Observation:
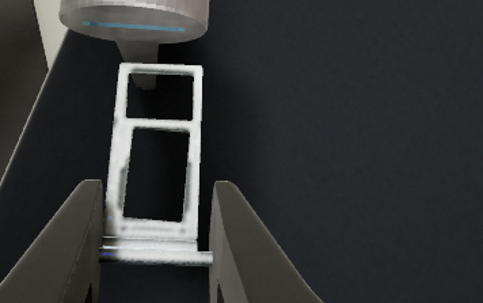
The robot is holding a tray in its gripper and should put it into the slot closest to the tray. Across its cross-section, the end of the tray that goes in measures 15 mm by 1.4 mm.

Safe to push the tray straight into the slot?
Not yet. Tilt the tray's back end 8° away from the viewer, pivoting on its leading end. Shift the tray 5.5 mm to the left and 1.0 mm toward the viewer. Then push it straight in.

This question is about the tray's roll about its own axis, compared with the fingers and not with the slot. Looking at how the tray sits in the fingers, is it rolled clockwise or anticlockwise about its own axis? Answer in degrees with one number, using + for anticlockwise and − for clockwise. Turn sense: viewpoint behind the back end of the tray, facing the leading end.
0
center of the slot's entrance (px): (133, 26)
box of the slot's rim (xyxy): [88, 21, 177, 30]
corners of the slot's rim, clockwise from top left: (88, 21), (177, 27), (177, 30), (89, 25)
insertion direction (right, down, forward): [0.05, -0.94, 0.33]
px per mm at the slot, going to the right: 5.6
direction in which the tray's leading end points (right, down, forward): [0.02, -0.89, 0.45]
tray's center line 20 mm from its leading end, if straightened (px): (152, 182)
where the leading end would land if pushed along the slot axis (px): (163, 30)
